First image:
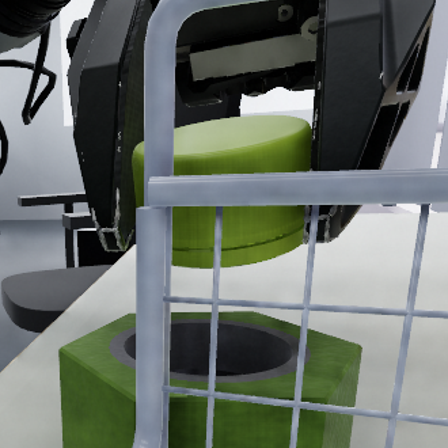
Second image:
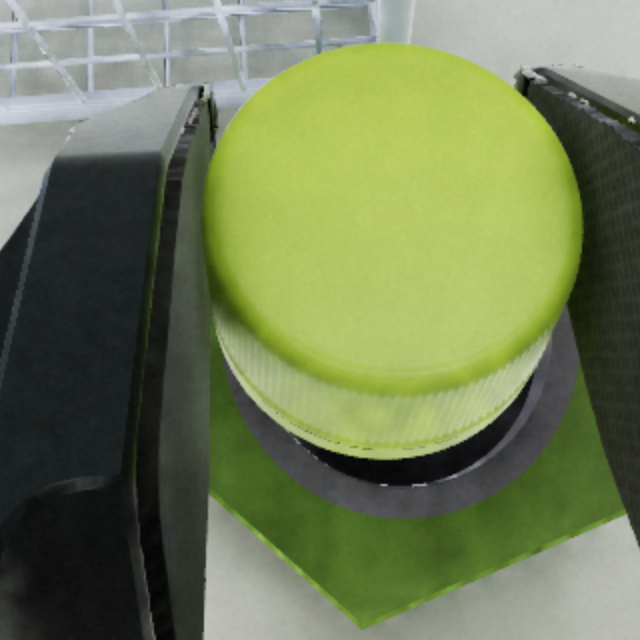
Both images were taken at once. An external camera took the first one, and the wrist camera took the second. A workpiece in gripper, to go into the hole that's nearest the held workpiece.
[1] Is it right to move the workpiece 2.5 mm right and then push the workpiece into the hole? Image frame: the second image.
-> Not yet. Swing the workpiece's top 3° left and 12° toward the bottom of the picture, pivoting on its leading end. Then make that move, and push it straight in.
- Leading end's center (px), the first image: (222, 237)
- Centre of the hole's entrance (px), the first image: (205, 345)
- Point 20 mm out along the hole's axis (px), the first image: (209, 243)
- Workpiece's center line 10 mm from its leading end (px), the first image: (219, 182)
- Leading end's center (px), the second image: (379, 286)
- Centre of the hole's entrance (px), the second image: (400, 324)
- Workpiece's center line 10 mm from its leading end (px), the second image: (386, 240)
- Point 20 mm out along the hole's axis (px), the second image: (407, 296)
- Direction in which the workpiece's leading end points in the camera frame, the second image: [-0.02, 0.56, 0.83]
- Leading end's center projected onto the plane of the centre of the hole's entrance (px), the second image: (376, 317)
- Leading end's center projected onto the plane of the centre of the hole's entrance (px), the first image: (217, 348)
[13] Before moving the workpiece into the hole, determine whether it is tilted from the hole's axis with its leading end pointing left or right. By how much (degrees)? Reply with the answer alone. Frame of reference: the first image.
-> 5° right
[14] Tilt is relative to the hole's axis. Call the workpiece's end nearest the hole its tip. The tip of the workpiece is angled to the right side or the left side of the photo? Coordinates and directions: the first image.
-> It is angled to the right side.
